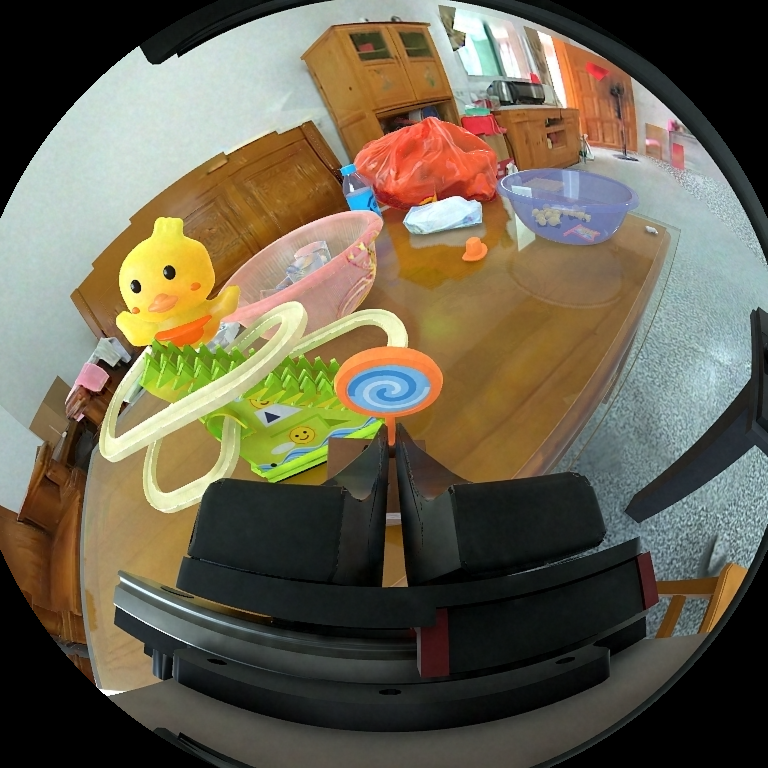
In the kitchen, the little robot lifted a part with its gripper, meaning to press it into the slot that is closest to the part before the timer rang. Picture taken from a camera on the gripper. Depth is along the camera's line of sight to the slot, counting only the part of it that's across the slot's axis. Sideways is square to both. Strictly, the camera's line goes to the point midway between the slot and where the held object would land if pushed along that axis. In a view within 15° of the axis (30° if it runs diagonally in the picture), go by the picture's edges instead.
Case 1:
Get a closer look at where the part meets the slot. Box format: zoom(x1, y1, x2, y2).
zoom(320, 340, 490, 510)
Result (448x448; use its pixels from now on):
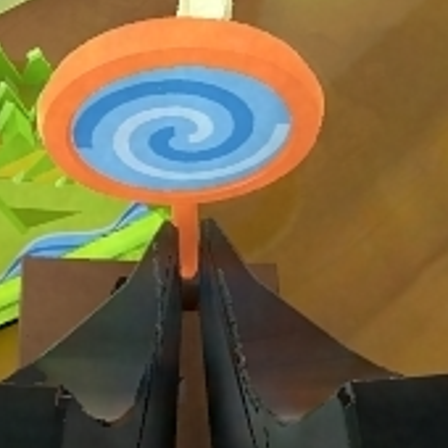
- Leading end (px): (186, 270)
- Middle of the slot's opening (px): (168, 294)
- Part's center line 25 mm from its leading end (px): (184, 215)
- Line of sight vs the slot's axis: 20°
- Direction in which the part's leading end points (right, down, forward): [0.04, 0.58, 0.81]
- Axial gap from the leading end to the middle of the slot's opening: 2.7 mm
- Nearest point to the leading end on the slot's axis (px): (170, 290)
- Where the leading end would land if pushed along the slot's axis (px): (184, 274)
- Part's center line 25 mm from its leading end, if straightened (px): (212, 224)

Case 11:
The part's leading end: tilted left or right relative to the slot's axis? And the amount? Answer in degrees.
12° right

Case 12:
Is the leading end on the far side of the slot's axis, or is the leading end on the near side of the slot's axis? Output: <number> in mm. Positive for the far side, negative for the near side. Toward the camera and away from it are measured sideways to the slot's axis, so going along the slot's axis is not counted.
5.6

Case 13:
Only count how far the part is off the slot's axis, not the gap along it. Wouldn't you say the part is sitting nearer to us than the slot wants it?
No
